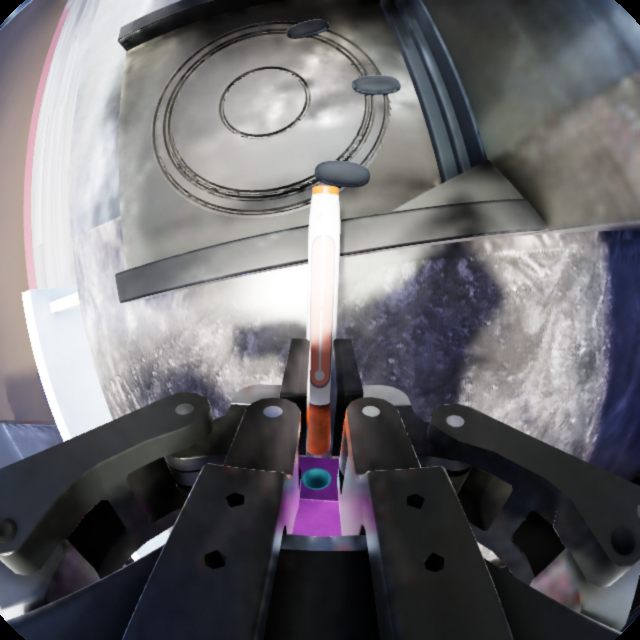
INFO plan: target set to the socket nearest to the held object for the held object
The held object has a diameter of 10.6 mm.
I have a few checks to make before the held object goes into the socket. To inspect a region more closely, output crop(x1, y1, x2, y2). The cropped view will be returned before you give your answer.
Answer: crop(260, 380, 410, 530)
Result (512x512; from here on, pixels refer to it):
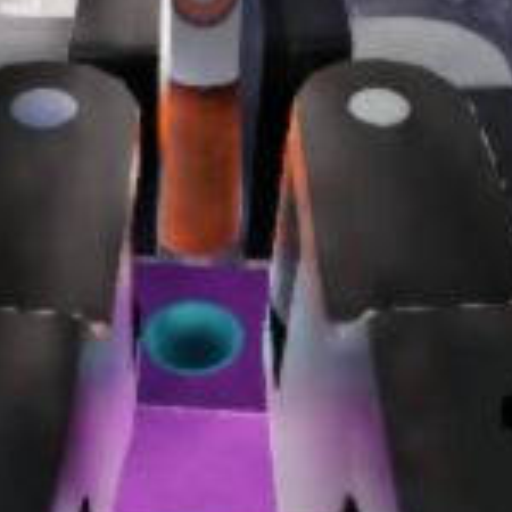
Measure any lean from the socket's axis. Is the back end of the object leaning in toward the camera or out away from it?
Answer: away
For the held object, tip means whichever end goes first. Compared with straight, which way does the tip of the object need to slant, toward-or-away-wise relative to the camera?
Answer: Away from the camera
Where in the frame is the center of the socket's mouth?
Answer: (192, 336)
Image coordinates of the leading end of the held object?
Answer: (197, 229)
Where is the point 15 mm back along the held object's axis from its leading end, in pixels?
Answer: (200, 129)
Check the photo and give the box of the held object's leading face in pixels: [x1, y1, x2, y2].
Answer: [154, 203, 239, 257]
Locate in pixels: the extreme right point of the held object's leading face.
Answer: (239, 230)
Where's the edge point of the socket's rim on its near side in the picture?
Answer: (192, 370)
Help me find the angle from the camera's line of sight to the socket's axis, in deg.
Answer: 39
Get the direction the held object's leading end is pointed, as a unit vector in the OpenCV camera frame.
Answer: [-0.03, 0.96, 0.28]
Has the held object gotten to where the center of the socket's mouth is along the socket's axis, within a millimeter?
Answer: no
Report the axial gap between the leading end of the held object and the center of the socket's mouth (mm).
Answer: 21.0
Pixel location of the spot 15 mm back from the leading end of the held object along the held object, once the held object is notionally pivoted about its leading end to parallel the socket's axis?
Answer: (197, 135)
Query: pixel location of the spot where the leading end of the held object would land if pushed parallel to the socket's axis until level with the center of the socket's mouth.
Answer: (196, 338)
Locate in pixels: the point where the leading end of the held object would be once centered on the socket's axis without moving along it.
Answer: (193, 228)
